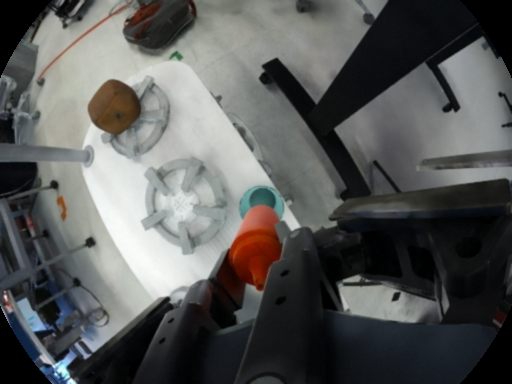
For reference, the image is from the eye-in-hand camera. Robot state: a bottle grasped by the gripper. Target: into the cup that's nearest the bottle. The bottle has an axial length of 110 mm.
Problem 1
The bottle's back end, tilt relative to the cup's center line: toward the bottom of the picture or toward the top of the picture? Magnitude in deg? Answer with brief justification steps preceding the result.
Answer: Leading end at (261, 222)
50 mm back along its center line: (260, 239)
If it were straight, that would be at (260, 237)
The difference has a component of 1.6 px toward the bottom of the picture
At about 1.32 px/mm, that's 1.6 / 1.32 = 1.2 mm
Its back end leans asin(1.2 / 50) = 1° that way, so its leading end points toward the top of the picture
Final answer: 1 deg down
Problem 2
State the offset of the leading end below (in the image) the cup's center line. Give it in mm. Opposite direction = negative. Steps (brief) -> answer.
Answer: Leading end at (261, 222), cup at (261, 208)
Gap along the axis ≈ 15.7 mm
Pushed straight in, it lands at (261, 218)
Its miss has a component of 10.4 px toward the bottom of the picture
Scale that way ≈ 0.94 px/mm
Offset = 10.4 / 0.94 = 11.1 mm
Final answer: 11.1
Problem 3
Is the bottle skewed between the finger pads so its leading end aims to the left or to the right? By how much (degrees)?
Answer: 1 deg right
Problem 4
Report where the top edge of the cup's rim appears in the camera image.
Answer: (261, 186)
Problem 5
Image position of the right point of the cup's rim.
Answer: (283, 208)
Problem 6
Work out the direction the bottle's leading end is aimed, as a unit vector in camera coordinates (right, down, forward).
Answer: [0.04, -0.09, 1.00]
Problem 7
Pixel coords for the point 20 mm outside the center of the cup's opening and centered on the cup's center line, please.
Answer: (261, 211)
